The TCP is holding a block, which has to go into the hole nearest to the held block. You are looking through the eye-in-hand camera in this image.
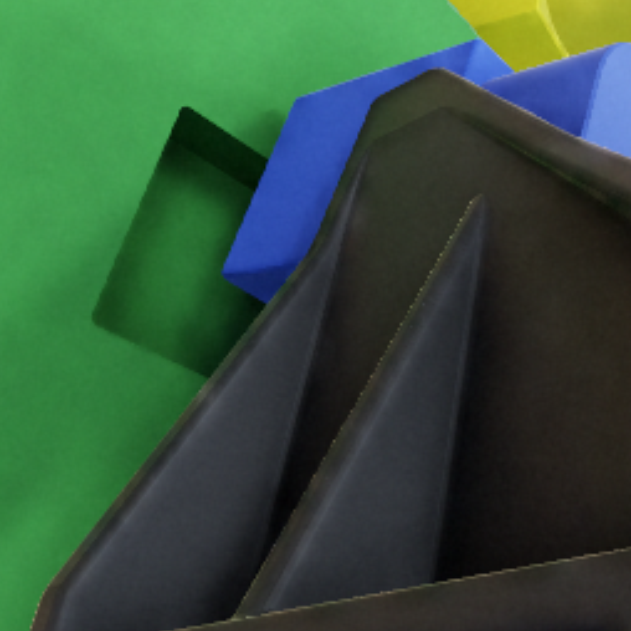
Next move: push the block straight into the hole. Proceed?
No. Swing the block's tail end 4° up in the image, pivoting on its leading end. Shift the block 1.6 mm down in the image and 16.1 mm closer to the camera. Then push it straight in.
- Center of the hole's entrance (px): (323,310)
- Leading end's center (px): (405,281)
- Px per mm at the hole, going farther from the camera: 5.1
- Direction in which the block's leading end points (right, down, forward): [-0.76, 0.14, 0.63]
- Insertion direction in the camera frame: [-0.76, 0.21, 0.61]
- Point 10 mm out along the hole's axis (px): (367,301)
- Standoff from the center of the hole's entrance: 2.4 mm
